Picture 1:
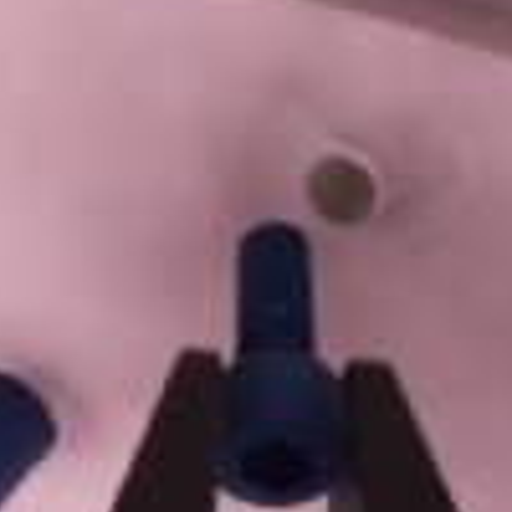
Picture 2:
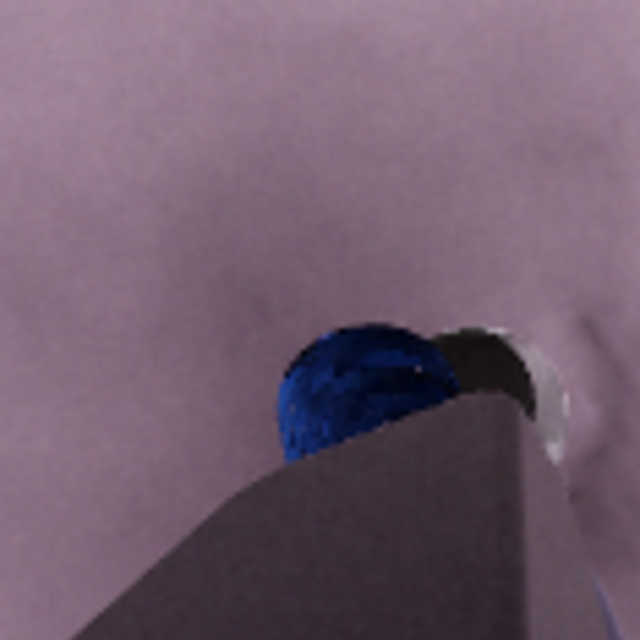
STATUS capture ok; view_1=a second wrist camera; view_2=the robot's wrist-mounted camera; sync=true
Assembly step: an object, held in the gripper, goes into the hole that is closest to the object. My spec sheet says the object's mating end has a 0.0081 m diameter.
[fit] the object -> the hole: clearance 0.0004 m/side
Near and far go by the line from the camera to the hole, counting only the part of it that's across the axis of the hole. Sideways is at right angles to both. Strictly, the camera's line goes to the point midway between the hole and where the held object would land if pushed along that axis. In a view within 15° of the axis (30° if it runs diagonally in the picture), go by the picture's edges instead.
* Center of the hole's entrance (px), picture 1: (340, 191)
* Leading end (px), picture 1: (273, 245)
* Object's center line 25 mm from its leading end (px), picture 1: (277, 437)
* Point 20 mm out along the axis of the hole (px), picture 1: (276, 284)
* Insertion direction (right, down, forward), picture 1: [0.37, -0.31, 0.87]
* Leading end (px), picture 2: (365, 399)
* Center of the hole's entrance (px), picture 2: (473, 421)
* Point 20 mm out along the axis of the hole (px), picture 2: (514, 456)
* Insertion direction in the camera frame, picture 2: [-0.01, -0.08, 1.00]
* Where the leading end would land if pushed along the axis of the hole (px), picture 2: (360, 388)
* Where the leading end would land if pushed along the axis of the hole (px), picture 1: (302, 207)

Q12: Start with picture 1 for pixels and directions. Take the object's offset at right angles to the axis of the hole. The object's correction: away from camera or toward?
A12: Toward the camera.

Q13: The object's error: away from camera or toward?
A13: Away from the camera.

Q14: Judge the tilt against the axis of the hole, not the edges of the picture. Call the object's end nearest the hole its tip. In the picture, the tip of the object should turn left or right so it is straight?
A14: right

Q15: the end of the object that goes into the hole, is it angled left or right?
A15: left
